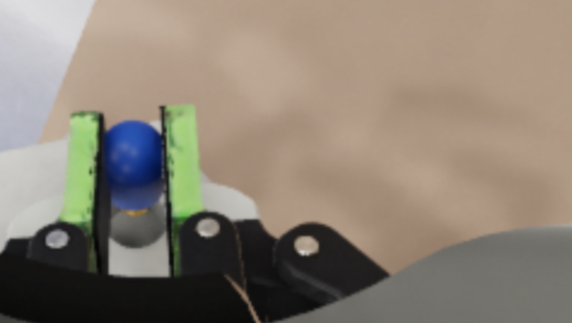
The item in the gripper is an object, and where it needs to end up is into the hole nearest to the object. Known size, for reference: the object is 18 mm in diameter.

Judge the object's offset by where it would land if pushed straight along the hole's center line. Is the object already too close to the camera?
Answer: No
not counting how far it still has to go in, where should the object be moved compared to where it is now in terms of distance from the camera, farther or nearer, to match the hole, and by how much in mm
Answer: nearer, 3.4 mm
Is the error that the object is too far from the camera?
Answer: Yes
